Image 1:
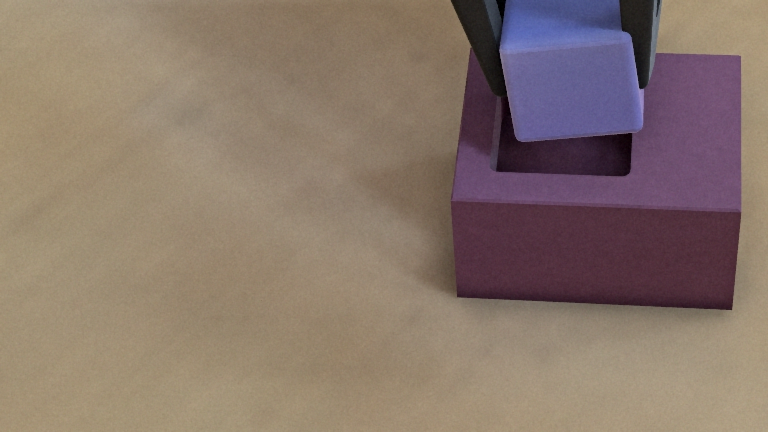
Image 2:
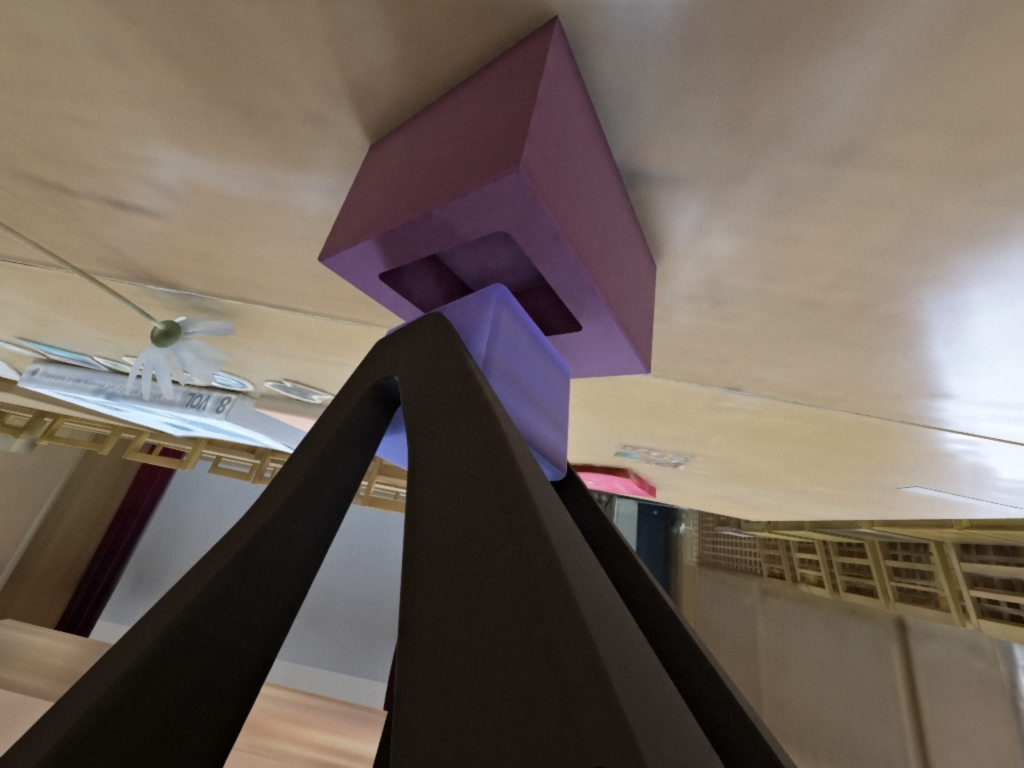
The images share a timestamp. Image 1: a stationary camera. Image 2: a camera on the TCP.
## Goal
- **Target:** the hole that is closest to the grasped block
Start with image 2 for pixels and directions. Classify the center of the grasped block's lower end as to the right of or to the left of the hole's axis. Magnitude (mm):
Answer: Right, 2.0 mm

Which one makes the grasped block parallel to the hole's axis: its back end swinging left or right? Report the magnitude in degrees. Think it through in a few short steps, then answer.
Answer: Leading end at (481,347)
10 mm back along its center line: (473,386)
If it were straight, that would be at (471,390)
The difference has a component of 1.0 px right
At about 4.91 px/mm, that's 1.0 / 4.91 = 0.2 mm
Its back end leans asin(0.2 / 10) = 1° that way, so its leading end points left
Answer: Left, 1°

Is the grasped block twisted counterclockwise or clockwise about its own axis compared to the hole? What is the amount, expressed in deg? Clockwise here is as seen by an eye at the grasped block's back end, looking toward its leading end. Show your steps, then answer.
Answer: Across its leading end, its midline runs from (431,364) to (542,327)
Matched to the hole, that would run from (430,363) to (543,328)
So it's rolled about 1° counterclockwise
Answer: Counterclockwise, 1°

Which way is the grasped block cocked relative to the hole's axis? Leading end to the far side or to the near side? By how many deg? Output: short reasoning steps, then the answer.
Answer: If it were straight, the grasped block would be seen about 65° from end-on
It's seen about 52° from end-on
Its back end leans 65 - 52 = 13° to the near side, so its leading end points to the far side
Answer: Far side, 13°

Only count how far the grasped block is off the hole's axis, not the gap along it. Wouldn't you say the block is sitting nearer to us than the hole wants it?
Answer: No

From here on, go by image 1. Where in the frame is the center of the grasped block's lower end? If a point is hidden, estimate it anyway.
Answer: (581,101)

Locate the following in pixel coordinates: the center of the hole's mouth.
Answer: (563,121)

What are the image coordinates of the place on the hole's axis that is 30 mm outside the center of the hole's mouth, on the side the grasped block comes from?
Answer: (563,25)

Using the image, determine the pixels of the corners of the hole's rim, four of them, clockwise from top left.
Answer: (500,68), (635,73), (630,176), (488,171)

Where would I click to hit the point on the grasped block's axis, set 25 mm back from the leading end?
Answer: (567,8)

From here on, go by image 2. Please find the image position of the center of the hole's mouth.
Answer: (482,303)

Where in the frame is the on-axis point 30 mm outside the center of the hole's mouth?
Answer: (448,440)

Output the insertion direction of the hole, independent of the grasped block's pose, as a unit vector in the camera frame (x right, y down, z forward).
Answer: [0.19, -0.92, 0.35]

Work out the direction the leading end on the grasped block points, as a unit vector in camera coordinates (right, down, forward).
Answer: [0.12, -0.83, 0.54]

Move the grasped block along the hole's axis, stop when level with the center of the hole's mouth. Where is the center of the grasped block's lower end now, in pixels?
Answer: (489,315)

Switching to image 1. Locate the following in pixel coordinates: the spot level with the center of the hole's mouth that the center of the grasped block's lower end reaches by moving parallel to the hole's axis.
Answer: (581,126)
